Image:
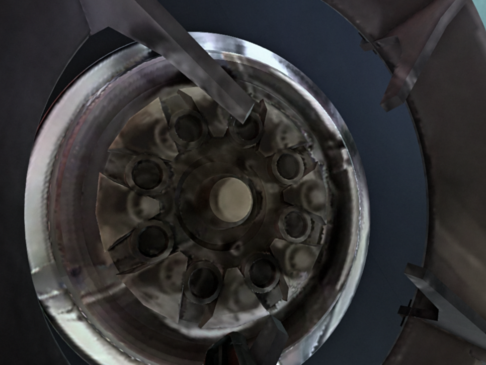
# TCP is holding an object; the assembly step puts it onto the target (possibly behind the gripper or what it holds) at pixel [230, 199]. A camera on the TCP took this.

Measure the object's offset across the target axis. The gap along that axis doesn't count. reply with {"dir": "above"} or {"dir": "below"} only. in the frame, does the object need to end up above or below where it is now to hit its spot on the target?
{"dir": "above"}
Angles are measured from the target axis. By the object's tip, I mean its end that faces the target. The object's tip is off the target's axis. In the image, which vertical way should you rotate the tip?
Down
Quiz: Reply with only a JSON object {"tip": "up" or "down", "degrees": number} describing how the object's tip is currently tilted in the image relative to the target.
{"tip": "up", "degrees": 6.3}
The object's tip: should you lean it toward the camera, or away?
away
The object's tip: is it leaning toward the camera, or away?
toward
